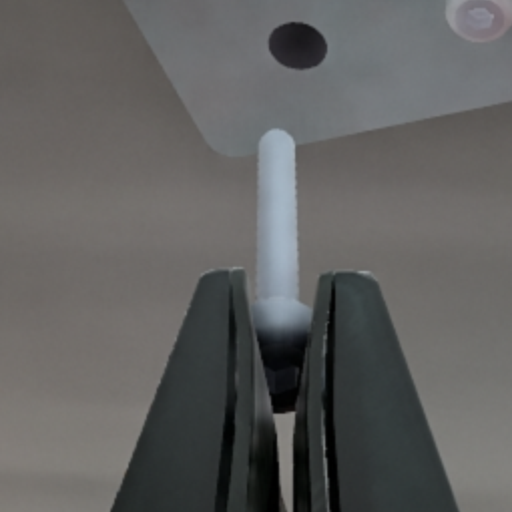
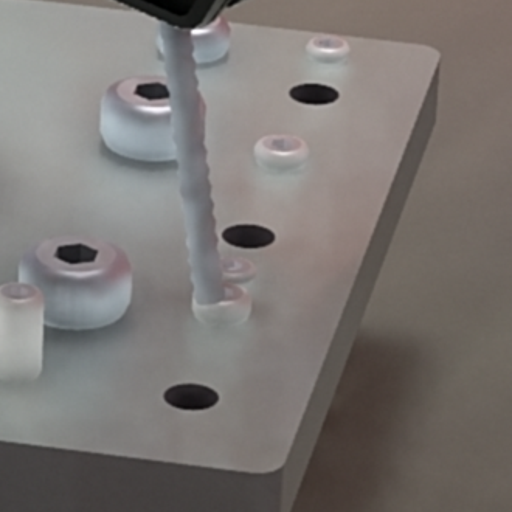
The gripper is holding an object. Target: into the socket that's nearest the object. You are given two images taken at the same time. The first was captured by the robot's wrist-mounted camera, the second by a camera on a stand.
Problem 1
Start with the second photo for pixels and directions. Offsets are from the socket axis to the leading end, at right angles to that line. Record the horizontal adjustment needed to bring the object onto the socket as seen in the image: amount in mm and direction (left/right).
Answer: 1.5 mm left
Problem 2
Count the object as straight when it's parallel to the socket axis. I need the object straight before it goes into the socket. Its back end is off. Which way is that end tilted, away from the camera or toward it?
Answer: Away from the camera.
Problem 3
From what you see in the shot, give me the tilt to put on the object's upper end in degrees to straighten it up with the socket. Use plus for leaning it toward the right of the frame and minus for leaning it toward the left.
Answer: 10°
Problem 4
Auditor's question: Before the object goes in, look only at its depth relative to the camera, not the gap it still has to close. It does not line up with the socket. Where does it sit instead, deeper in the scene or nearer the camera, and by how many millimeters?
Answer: Nearer the camera, 1.3 mm
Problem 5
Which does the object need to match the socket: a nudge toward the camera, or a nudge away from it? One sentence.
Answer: It needs a nudge away from the camera.
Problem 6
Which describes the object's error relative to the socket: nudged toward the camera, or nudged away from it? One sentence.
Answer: It's nudged toward the camera.
